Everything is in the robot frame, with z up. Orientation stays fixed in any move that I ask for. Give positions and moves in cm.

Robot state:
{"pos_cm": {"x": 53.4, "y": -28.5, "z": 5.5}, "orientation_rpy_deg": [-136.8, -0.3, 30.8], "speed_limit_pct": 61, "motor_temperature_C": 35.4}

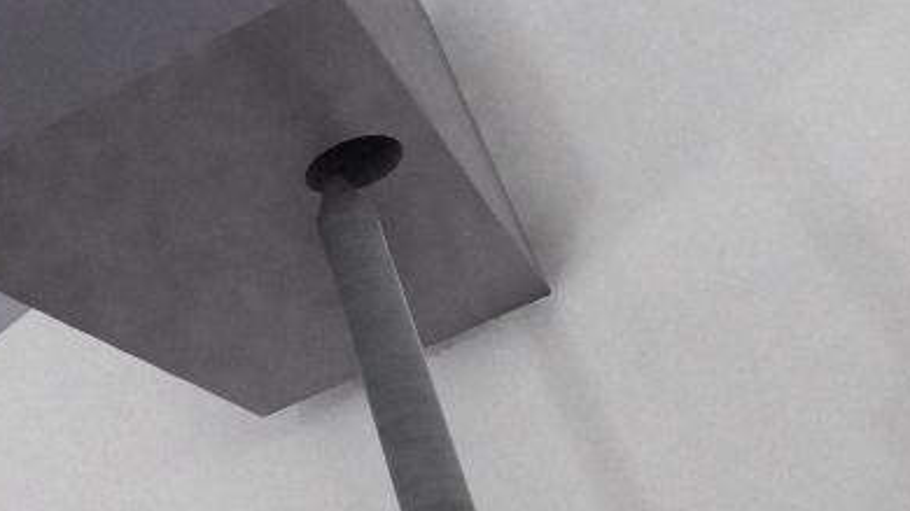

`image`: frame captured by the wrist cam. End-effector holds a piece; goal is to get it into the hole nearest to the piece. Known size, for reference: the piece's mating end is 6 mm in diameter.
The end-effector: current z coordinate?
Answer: 5.5 cm
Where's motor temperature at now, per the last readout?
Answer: 35.4 C
